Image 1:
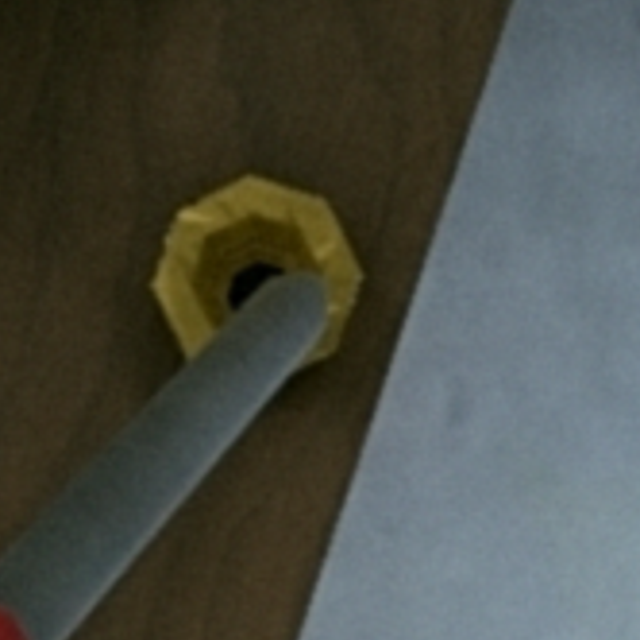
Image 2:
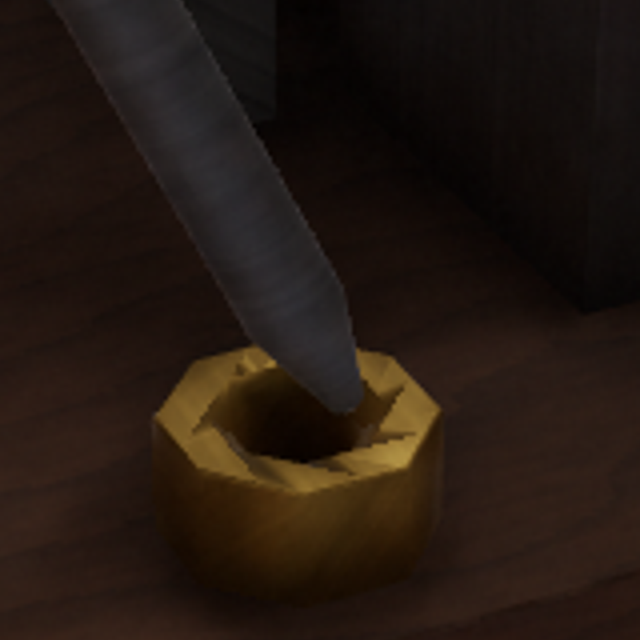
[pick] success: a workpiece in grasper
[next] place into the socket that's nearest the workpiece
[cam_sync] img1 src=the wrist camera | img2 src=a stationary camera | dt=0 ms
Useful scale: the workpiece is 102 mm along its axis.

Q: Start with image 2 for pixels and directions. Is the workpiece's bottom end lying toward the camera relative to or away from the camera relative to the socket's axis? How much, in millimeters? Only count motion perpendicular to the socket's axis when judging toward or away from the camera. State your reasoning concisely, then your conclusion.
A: Leading end at [349, 404], socket at [297, 411]
Gap along the axis ≈ 2.9 mm
Pushed straight in, it lands at [348, 447]
Its miss has a component of 35.0 px toward the camera
Scale that way ≈ 9.5 px/mm
Offset = 35.0 / 9.5 = 3.7 mm
=> toward, 3.7 mm
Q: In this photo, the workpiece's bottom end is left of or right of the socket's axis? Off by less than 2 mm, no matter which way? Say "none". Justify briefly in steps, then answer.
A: Leading end at [349, 404], socket at [297, 411]
Gap along the axis ≈ 2.9 mm
Pushed straight in, it lands at [348, 447]
Its miss has a component of 51.7 px right
Scale that way ≈ 17.14 px/mm
Offset = 51.7 / 17.14 = 3.0 mm
=> right
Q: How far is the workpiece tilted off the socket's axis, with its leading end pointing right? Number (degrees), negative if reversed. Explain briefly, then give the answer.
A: Leading end at [349, 404]
20 mm back along its center line: [192, 132]
If it were straight, that would be at [351, 96]
The difference has a component of 159.2 px left
At about 18.43 px/mm, that's 159.2 / 18.43 = 8.6 mm
Its tail end leans asin(8.6 / 20) = 25° that way, so its leading end points right
=> 25
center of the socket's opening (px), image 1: [256, 279]
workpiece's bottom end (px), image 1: [314, 284]
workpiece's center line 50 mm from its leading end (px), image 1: [95, 527]
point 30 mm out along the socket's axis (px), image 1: [253, 270]
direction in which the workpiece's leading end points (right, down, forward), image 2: [0.48, 0.76, 0.44]
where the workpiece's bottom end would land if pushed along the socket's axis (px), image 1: [314, 285]
